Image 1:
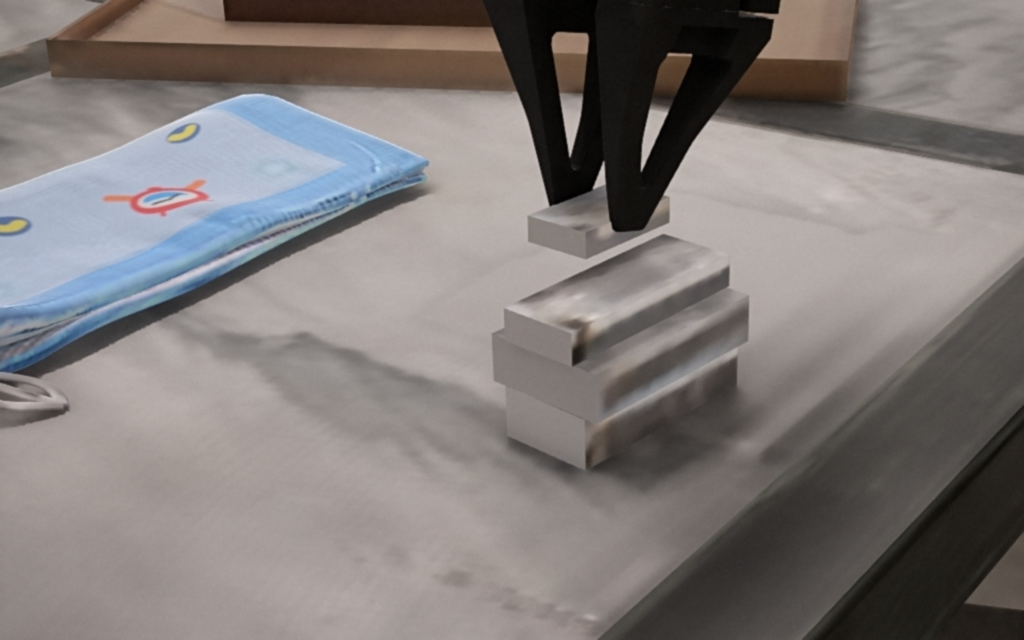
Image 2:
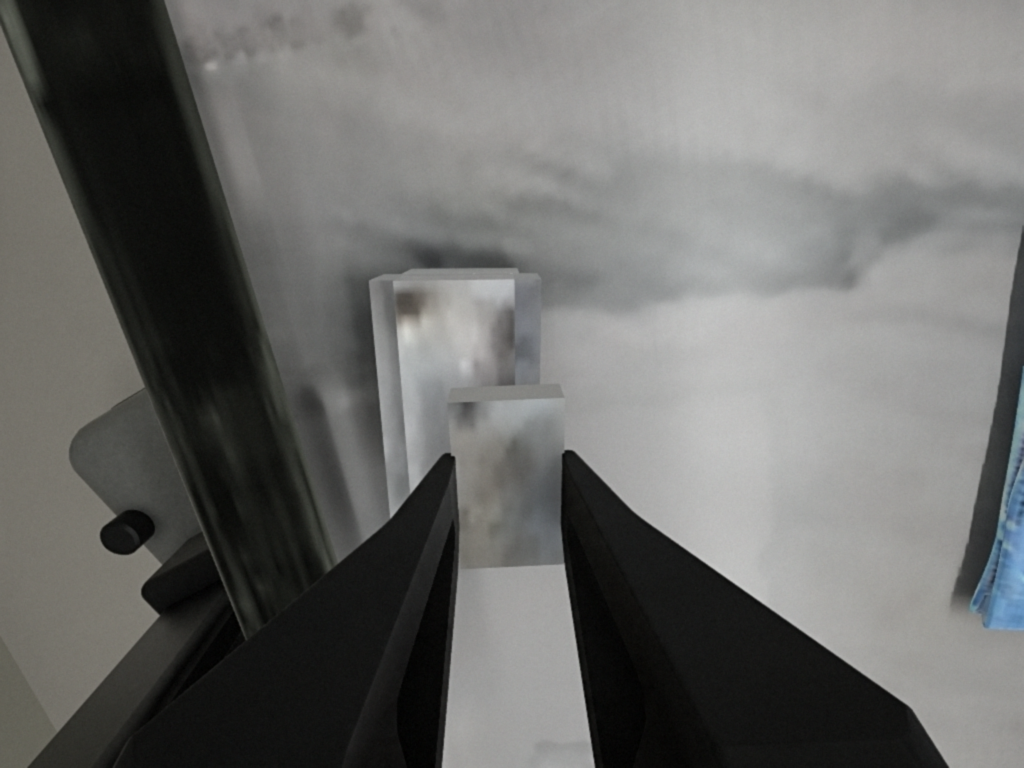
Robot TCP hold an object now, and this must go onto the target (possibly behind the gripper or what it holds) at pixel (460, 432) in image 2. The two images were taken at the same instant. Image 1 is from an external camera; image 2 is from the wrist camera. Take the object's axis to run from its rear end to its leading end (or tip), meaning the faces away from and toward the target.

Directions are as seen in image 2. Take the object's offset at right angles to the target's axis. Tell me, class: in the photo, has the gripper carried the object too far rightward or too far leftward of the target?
It has carried it too far rightward.
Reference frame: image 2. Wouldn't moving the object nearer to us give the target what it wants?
Yes
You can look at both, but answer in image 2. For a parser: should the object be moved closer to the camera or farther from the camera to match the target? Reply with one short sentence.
It should be moved closer to the camera.
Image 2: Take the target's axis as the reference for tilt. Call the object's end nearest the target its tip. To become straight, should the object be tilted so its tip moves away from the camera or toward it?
It should be tilted so its tip moves away from the camera.
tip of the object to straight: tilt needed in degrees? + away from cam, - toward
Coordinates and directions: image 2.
+1.5°
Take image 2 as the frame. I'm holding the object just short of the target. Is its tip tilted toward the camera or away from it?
Toward the camera.
